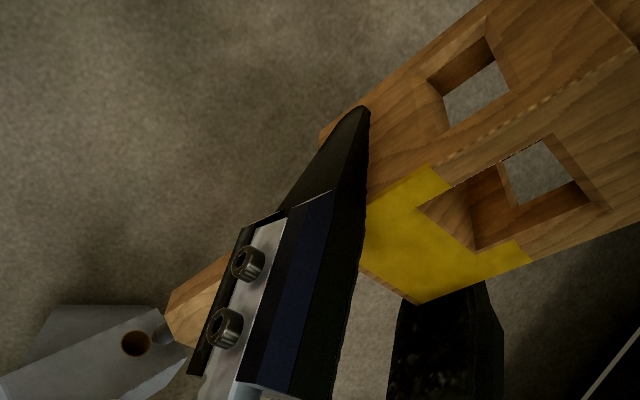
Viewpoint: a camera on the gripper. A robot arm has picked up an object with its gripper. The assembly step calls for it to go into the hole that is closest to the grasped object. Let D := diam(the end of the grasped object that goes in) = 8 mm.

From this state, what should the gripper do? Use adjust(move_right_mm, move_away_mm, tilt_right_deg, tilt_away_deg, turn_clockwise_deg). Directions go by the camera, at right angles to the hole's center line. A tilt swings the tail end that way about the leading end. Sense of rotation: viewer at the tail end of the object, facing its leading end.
adjust(-5.7, -4.0, -14, 7, 0)
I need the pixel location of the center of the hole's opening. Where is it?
(135, 343)
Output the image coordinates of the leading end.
(156, 338)
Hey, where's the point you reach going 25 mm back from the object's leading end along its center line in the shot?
(188, 319)
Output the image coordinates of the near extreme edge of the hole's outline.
(128, 354)
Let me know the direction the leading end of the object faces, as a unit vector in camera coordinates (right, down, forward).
[-0.69, 0.46, 0.56]
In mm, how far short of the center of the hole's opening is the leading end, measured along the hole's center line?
2.4 mm
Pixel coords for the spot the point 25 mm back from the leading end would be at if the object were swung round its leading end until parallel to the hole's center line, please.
(177, 304)
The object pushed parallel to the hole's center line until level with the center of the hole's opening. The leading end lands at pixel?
(154, 341)
